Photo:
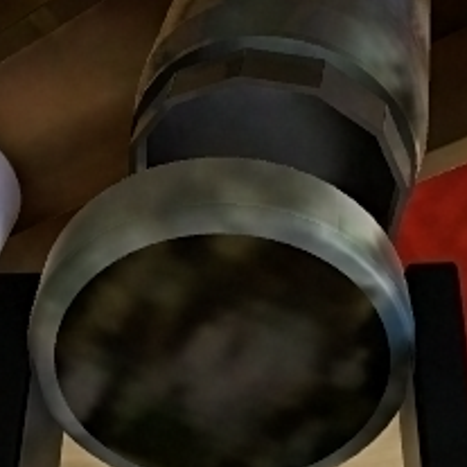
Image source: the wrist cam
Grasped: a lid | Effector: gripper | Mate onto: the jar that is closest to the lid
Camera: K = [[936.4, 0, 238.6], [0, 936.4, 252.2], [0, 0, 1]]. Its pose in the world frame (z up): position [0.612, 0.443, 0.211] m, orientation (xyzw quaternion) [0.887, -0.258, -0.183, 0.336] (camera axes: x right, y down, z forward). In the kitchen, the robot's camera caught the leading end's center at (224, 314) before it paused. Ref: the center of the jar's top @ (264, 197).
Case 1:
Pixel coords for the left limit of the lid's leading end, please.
(37, 291)
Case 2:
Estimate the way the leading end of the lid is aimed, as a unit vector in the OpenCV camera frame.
[0.00, -0.60, 0.80]
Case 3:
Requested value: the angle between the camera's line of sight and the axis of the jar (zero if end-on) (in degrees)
41 degrees
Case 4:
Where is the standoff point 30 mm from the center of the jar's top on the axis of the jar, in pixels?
(238, 328)
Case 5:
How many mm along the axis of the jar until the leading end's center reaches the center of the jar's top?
29 mm
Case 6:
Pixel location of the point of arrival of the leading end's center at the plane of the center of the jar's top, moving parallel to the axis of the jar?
(252, 188)
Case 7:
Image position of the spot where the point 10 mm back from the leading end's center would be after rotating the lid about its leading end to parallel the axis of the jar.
(213, 367)
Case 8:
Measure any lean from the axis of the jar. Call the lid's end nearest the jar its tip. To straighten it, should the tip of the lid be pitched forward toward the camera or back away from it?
The tip should be pitched forward toward the camera.
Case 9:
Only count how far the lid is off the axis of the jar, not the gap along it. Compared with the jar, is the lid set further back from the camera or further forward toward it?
Further forward
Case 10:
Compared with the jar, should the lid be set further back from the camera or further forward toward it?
Further back
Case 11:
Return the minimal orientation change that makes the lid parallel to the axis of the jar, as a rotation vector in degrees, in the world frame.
[1, -11, 0]
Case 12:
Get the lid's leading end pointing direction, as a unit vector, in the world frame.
[-0.20, -0.01, -0.98]
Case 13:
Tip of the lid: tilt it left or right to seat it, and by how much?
Right by 8°
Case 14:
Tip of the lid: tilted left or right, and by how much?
Left by 8°
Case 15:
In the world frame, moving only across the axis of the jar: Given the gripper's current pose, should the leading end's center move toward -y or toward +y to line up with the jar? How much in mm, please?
-y, 3 mm
